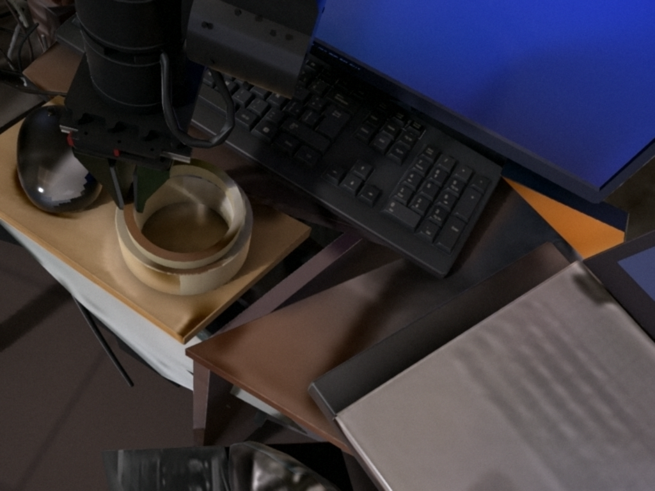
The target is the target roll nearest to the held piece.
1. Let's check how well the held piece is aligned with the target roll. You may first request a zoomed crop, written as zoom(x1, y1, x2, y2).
zoom(50, 140, 280, 370)
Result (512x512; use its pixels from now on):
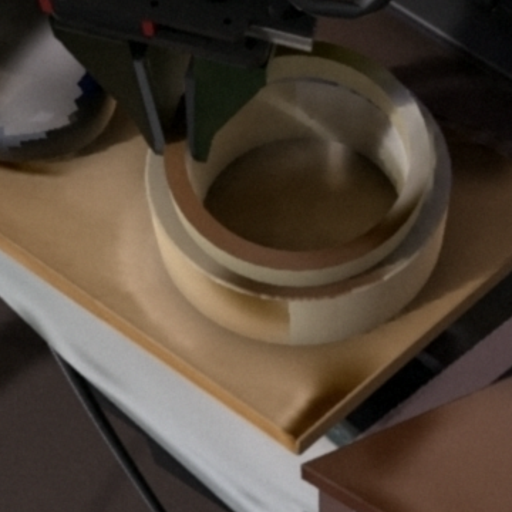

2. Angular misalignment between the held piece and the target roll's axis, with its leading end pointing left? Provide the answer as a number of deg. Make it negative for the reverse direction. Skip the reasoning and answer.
-1

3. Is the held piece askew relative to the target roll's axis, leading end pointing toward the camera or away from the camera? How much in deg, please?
Away, 7°

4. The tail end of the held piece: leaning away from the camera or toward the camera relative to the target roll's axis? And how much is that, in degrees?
Toward, 7°

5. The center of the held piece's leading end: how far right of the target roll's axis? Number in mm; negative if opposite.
-0.6

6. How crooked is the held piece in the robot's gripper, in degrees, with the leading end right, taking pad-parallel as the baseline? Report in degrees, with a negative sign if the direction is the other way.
2

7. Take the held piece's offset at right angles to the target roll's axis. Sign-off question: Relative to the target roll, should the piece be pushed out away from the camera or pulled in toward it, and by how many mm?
Out away from the camera, 5.6 mm

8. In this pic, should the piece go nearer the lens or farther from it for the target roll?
Farther

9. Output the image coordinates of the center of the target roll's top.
[302, 167]

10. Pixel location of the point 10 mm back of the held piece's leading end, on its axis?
[300, 156]

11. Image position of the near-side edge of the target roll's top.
[306, 301]

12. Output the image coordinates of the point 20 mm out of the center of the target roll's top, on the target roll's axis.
[302, 137]

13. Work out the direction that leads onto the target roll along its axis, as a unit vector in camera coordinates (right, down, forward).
[-0.21, 0.49, 0.85]

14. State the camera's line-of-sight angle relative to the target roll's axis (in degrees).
32°

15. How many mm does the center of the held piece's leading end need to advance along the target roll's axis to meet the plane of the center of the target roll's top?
7.9 mm

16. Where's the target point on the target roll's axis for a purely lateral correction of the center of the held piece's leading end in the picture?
[302, 155]

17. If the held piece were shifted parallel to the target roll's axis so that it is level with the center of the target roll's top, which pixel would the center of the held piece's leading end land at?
[301, 180]

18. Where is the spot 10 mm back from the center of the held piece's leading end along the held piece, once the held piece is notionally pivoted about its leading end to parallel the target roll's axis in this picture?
[300, 153]
